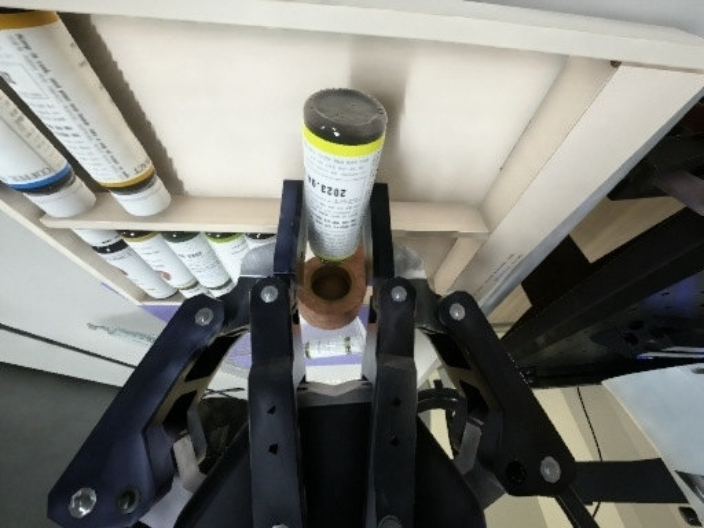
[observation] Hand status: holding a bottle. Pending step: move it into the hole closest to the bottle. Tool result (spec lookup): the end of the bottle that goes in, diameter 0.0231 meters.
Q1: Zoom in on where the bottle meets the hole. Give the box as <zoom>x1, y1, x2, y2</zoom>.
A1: <zoom>160, 100, 450, 390</zoom>
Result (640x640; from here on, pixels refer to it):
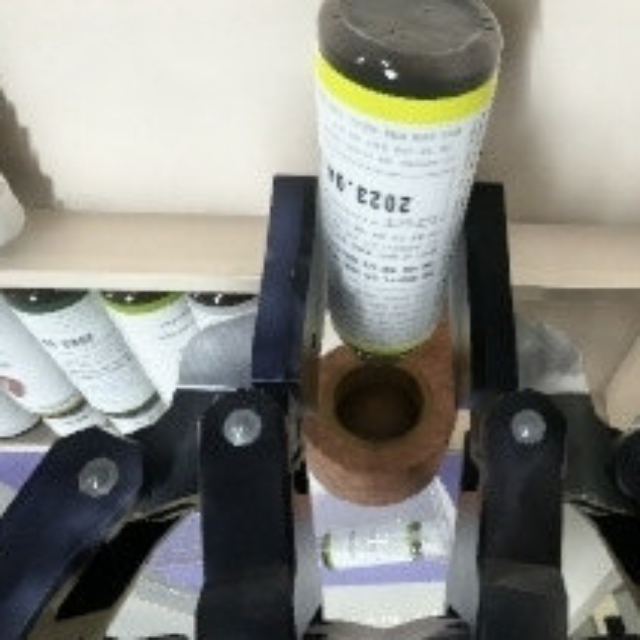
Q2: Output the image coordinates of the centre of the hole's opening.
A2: [378, 400]
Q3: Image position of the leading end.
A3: [381, 336]
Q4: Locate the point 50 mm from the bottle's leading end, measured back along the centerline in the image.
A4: [399, 151]
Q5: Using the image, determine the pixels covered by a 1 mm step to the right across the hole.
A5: 3.5
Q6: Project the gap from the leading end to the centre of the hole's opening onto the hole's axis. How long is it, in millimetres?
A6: 34.0 mm
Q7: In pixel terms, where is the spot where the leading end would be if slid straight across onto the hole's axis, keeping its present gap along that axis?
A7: [384, 324]
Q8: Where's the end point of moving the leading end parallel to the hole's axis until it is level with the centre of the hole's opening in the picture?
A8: [376, 411]
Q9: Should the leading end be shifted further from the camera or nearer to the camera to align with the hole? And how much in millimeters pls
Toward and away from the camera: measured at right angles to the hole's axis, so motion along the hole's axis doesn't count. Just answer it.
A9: further, 3.8 mm
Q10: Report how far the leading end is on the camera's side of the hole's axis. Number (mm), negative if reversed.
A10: 3.8
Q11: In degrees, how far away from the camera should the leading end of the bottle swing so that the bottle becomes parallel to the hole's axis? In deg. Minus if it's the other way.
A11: -4
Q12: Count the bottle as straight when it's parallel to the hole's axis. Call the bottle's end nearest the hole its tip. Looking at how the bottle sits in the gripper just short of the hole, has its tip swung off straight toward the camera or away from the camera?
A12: Its tip has swung 4° away from the camera.
